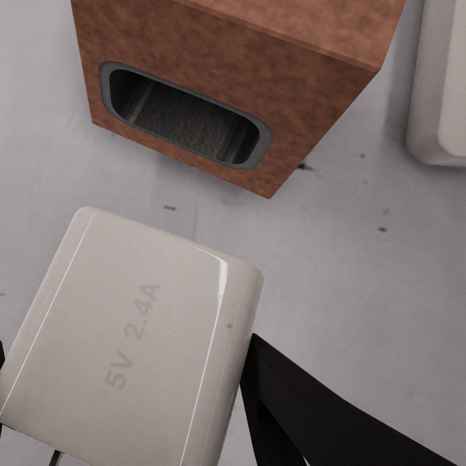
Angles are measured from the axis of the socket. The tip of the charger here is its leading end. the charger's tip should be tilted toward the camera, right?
yes

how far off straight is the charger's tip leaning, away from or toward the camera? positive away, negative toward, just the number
+6°

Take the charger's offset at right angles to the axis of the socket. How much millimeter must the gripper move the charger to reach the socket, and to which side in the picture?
13.4 mm to the left

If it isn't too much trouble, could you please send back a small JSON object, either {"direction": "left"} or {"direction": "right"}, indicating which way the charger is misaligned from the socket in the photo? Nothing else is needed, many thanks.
{"direction": "right"}

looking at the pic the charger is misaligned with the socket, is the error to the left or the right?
to the right

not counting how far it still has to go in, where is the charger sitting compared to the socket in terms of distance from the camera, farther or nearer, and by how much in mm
nearer, 17.9 mm

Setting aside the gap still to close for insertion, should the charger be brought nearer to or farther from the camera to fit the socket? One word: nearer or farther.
farther

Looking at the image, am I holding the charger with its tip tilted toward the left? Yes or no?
Yes

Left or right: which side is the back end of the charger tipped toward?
Right

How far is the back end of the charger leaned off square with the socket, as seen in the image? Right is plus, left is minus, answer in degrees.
5°

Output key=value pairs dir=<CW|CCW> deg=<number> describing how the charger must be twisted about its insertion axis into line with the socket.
dir=CW deg=2

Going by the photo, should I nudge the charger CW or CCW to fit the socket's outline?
Nudge it 2° CW.
